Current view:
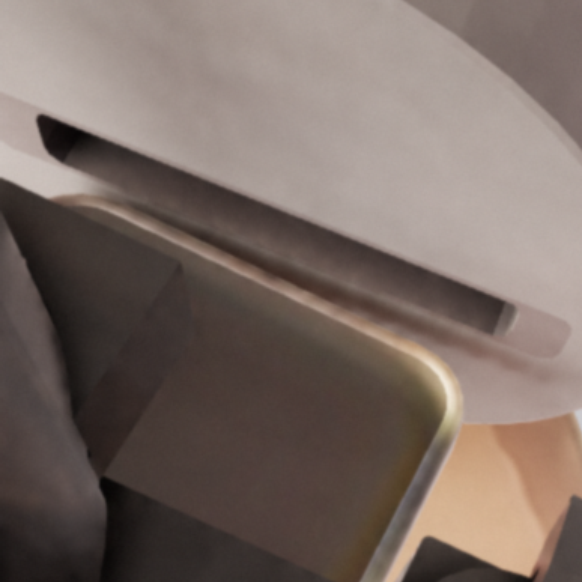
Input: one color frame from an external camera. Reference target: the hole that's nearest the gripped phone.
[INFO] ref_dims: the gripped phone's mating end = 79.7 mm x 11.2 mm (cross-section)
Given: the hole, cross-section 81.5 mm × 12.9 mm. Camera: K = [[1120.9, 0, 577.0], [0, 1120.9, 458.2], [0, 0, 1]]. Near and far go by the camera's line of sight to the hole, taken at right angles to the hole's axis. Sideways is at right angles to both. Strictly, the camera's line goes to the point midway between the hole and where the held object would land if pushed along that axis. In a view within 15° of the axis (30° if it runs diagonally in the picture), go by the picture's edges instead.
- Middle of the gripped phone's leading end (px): (272, 287)
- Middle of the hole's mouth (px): (283, 232)
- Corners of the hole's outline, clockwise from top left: (33, 110), (522, 307), (506, 341), (47, 157)
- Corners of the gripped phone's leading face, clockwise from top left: (89, 182), (454, 356), (443, 386), (95, 220)
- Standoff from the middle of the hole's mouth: 4.5 mm
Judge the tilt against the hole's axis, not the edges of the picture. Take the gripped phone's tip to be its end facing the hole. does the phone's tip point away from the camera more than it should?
yes
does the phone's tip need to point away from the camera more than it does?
no
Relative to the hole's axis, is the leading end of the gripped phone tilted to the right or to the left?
Right
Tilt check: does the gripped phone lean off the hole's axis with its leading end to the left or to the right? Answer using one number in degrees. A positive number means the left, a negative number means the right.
-7
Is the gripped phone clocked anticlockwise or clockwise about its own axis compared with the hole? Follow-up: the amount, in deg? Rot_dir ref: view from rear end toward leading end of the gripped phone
Anticlockwise, 1°
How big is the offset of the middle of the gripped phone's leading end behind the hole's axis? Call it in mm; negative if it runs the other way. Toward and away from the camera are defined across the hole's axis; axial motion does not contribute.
11.3
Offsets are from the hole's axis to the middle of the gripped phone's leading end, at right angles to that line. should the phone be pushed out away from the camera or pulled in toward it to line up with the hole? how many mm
pulled in toward the camera, 11.3 mm
